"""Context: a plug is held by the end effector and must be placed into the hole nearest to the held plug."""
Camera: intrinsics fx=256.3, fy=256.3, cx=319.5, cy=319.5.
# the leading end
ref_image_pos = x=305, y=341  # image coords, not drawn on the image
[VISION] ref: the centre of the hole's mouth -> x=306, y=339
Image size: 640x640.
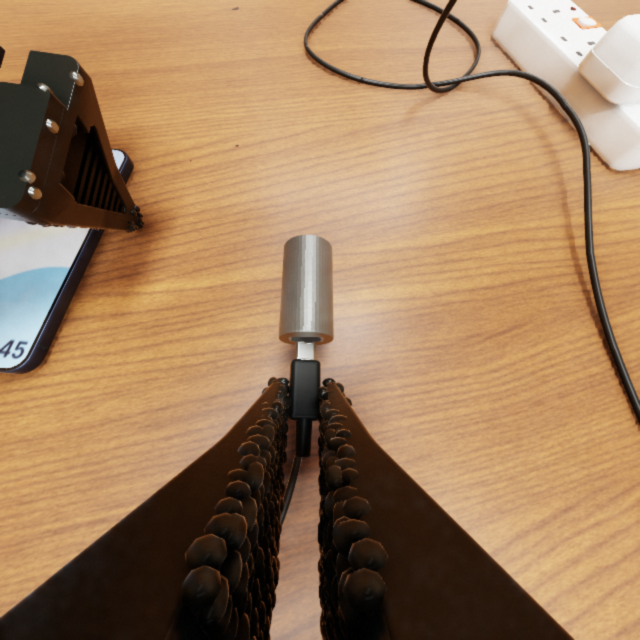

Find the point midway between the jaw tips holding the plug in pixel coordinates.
x=304, y=398
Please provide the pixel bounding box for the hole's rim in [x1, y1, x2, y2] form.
[289, 336, 321, 341]
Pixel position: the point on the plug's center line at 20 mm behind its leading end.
x=304, y=394
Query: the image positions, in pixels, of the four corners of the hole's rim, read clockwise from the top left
x=289, y=336, x=321, y=337, x=321, y=341, x=291, y=341
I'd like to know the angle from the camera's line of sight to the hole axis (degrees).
75
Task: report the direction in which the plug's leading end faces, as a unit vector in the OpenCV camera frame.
[0.00, -0.91, 0.41]
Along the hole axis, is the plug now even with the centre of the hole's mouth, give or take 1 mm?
Yes
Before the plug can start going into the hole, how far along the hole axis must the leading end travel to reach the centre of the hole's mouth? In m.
0.001 m
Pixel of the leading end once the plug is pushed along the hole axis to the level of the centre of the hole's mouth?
x=305, y=340
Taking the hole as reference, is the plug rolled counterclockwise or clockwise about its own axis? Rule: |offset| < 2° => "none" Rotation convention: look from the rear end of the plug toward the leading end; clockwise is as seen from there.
Clockwise
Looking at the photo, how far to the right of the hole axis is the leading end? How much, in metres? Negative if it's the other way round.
0.000
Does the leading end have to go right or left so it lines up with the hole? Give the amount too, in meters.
0.000 m
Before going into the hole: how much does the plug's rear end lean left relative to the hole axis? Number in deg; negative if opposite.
0
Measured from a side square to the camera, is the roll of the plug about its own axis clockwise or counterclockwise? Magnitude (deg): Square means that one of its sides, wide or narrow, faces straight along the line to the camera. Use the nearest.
10° clockwise
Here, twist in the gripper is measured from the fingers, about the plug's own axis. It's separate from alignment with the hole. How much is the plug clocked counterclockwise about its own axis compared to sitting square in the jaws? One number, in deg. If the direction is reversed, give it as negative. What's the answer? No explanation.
-11
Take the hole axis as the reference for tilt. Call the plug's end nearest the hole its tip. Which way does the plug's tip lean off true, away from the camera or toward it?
Away
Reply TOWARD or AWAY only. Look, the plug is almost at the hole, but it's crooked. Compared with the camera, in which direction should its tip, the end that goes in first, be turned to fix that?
TOWARD
